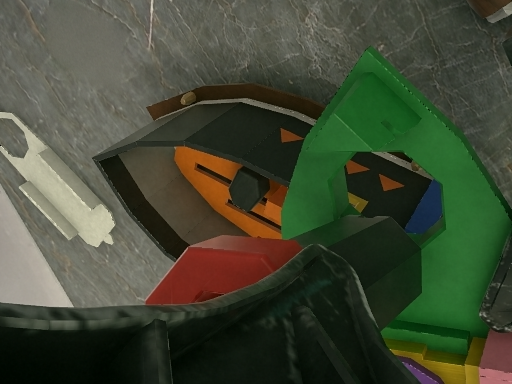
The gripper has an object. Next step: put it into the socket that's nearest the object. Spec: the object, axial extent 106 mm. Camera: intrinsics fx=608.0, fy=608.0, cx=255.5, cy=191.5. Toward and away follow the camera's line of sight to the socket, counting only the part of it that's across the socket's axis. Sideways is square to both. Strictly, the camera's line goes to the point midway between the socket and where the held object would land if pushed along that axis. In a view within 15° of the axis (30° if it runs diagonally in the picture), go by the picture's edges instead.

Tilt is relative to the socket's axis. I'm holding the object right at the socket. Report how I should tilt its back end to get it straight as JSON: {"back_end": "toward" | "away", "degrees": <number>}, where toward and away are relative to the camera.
{"back_end": "away", "degrees": 16}
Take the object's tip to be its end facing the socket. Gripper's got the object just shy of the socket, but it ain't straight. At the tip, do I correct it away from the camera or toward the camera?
Toward
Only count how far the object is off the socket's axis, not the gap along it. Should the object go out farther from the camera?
No
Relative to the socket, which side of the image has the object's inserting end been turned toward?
Right
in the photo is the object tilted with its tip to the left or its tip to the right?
right
